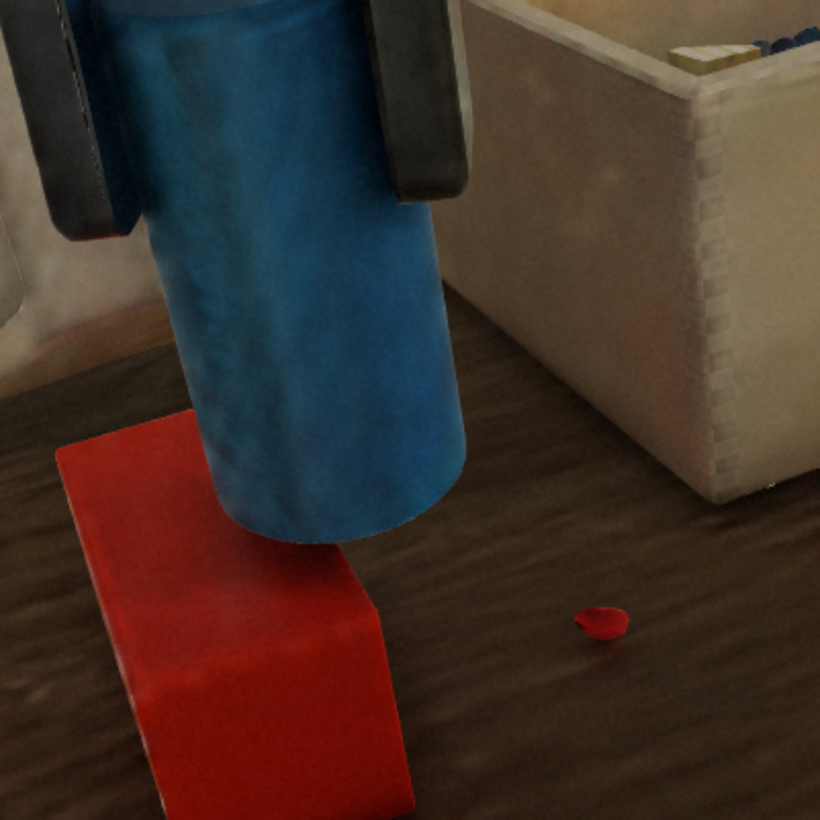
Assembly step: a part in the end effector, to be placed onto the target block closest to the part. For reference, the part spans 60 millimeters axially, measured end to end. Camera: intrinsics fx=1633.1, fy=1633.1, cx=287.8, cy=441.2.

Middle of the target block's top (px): (197, 518)
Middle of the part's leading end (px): (340, 467)
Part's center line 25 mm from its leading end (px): (302, 279)
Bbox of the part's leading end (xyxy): [216, 396, 467, 547]
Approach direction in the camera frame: [0.18, 0.85, 0.49]
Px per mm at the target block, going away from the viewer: 4.3
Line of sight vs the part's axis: 55°
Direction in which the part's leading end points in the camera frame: [0.18, 0.81, 0.55]
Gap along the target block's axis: 6 mm
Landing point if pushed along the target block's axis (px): (349, 514)

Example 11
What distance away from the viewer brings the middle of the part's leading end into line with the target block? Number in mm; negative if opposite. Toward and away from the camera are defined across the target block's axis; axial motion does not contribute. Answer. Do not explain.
6

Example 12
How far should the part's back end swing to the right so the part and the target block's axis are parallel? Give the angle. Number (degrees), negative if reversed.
1

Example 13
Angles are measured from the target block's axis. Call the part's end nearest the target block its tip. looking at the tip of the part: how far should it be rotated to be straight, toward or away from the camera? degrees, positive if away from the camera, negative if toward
-4°
